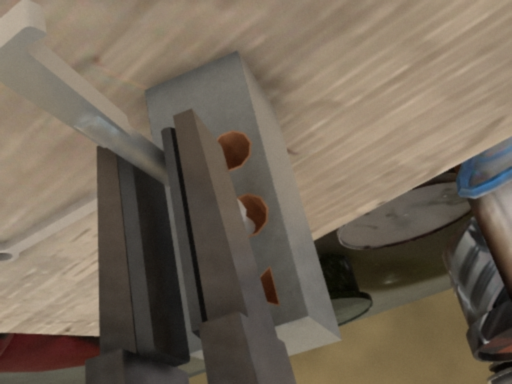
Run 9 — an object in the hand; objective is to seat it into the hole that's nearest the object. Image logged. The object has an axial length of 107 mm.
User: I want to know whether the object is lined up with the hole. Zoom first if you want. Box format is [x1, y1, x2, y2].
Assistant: [180, 170, 310, 300]
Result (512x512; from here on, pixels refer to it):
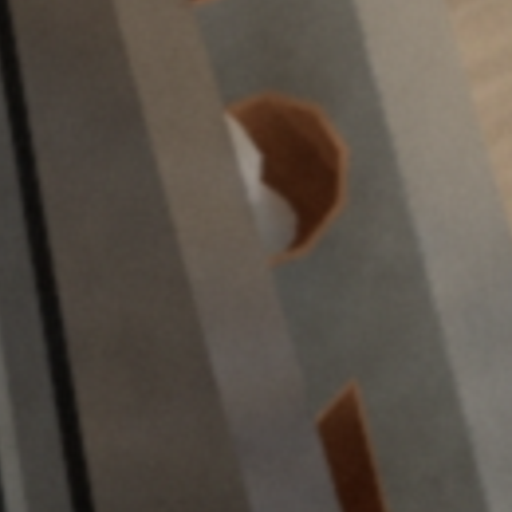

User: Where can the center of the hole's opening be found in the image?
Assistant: (260, 180)

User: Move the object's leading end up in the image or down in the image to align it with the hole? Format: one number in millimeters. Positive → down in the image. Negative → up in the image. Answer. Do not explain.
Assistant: -4.1

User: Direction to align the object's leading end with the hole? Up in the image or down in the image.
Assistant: up

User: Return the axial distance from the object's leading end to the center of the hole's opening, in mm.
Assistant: 1.1 mm

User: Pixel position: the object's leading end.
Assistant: (267, 227)

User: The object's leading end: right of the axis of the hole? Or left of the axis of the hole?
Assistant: right

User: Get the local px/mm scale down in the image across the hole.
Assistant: 12.5

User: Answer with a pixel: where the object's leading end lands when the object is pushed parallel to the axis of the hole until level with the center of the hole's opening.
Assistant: (272, 231)

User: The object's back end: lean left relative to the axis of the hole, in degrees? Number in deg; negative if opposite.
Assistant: -3

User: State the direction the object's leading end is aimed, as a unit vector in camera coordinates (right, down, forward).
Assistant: [0.29, 0.27, 0.92]
